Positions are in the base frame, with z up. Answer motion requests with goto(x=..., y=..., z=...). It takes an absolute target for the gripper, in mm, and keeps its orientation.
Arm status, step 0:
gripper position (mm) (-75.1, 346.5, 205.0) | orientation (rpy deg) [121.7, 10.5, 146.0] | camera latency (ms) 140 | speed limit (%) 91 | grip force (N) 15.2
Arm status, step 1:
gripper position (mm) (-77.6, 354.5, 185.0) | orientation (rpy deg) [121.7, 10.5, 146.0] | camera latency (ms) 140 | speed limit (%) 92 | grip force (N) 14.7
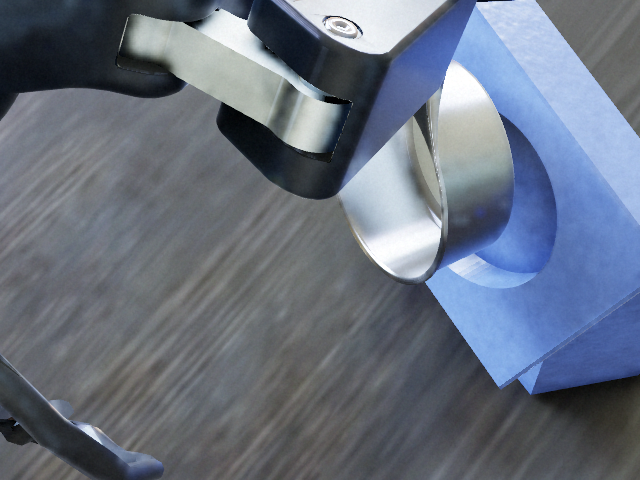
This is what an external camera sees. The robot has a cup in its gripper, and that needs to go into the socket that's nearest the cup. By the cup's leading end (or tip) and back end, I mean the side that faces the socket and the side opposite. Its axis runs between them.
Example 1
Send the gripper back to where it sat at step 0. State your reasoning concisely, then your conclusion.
Now at (-77.6, 354.5, 185.0)
Move by (2.5, -8.0, 20.0)
x: -77.6 + 2.5 = -75.1
y: 354.5 - 8.0 = 346.5
z: 185.0 + 20.0 = 205.0
So: goto(x=-75.1, y=346.5, z=205.0)
